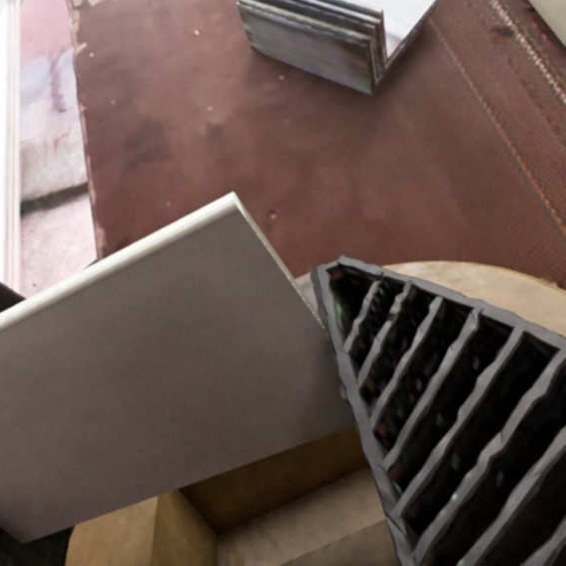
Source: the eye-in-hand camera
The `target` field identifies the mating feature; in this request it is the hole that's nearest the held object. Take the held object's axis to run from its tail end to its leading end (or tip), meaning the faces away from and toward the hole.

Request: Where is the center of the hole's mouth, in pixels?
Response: (298, 466)
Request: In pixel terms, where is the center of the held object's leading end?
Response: (188, 400)
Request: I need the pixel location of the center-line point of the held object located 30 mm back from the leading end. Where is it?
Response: (69, 269)
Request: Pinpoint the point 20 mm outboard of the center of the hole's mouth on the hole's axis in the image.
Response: (234, 381)
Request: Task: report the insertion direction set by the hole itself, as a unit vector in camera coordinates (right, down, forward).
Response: [0.56, 0.79, 0.24]
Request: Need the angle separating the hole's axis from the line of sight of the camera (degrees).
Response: 50°
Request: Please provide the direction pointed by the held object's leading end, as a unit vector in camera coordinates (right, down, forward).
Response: [0.54, 0.74, 0.40]
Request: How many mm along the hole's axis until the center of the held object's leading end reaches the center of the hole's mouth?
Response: 22.9 mm
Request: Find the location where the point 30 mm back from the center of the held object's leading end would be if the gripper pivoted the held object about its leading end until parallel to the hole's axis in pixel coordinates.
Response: (72, 253)
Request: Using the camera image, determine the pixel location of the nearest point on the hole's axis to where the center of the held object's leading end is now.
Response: (224, 368)
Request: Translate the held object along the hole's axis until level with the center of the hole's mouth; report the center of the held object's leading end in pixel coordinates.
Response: (265, 498)
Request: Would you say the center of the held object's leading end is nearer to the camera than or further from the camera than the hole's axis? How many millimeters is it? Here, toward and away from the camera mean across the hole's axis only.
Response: Nearer, 0.3 mm
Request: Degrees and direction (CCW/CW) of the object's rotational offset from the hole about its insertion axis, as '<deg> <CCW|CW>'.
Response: 6 CW
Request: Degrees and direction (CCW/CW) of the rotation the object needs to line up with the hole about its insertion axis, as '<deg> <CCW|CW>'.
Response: 6 CCW
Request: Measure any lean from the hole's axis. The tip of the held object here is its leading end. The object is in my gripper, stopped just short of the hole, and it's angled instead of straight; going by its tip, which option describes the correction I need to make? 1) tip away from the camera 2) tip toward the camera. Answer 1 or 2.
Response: 2
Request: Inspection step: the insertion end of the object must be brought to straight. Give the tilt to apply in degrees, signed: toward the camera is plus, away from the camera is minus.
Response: 9°
